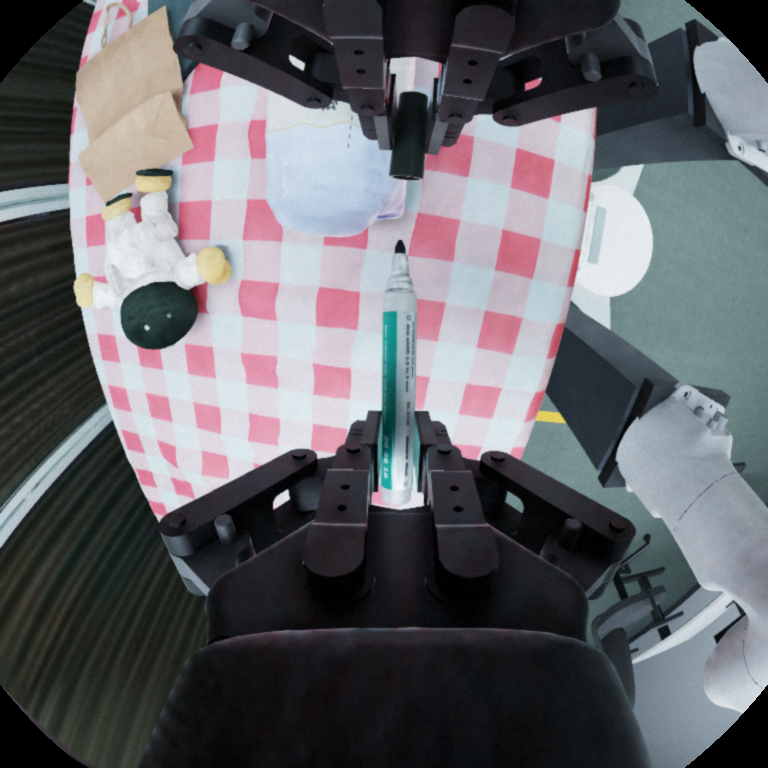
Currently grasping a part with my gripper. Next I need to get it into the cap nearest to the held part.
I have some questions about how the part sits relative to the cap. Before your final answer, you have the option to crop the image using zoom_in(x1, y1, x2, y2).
zoom_in(310, 130, 470, 290)
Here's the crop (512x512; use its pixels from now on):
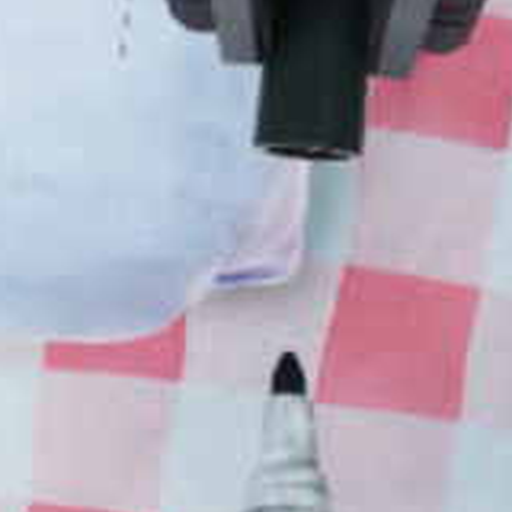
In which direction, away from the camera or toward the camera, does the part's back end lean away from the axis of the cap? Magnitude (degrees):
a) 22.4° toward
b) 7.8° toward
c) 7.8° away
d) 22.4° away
a
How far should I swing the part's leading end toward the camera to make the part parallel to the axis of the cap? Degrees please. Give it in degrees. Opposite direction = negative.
+22.4
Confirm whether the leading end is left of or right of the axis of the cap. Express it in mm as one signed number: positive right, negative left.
-0.1
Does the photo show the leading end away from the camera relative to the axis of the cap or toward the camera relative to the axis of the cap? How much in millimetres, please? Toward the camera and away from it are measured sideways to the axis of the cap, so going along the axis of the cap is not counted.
Unclear from this view: probably between 6.0 mm toward and 12.0 mm away. I'd look again from closer, or from another side.
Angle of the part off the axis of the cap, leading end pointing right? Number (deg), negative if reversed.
-4.7
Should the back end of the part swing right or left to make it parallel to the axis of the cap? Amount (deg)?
Left, 4.7°
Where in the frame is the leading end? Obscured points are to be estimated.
[288, 352]
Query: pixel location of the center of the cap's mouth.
[307, 153]
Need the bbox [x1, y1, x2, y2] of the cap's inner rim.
[264, 147, 350, 160]
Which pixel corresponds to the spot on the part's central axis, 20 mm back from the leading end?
[288, 481]
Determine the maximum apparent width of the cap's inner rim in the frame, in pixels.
87 px
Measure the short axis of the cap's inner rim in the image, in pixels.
10 px
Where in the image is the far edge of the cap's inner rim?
[307, 158]
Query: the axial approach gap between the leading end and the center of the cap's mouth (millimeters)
30.7 mm
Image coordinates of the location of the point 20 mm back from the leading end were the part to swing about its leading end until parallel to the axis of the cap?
[276, 481]
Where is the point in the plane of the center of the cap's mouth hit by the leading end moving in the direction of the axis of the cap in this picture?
[307, 152]
